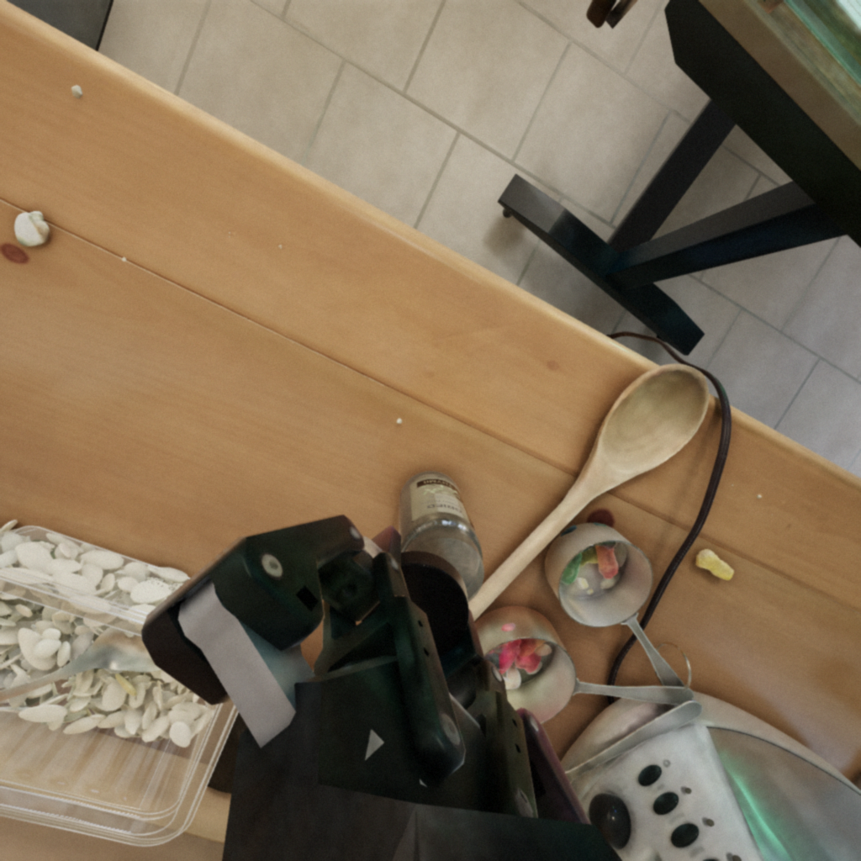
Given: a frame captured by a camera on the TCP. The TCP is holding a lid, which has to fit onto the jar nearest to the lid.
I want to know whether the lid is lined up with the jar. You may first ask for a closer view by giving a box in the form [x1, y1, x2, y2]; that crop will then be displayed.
[330, 480, 550, 700]
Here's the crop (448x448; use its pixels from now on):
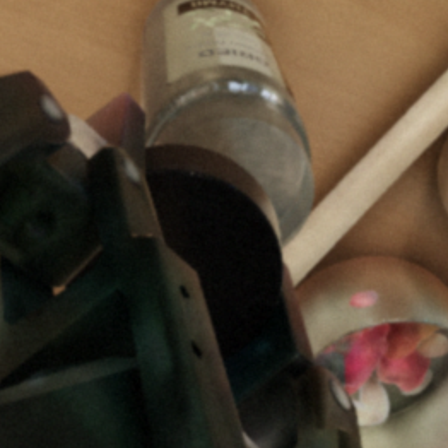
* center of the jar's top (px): (232, 194)
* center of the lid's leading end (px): (175, 241)
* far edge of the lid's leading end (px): (186, 335)
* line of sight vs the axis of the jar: 33 degrees
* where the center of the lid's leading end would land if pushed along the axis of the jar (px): (174, 224)
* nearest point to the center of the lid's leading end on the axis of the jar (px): (235, 210)

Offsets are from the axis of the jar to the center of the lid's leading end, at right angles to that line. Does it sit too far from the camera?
Yes.

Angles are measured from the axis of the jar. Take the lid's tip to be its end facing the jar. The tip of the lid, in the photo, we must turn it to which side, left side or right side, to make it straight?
left

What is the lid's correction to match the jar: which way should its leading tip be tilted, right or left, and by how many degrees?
Left, 4 degrees

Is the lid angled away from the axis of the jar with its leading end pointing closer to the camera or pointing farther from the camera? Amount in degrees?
farther, 4 degrees

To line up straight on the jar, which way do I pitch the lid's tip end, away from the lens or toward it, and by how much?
Toward the lens, 4°
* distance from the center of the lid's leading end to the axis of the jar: 14 mm
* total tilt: 5 degrees
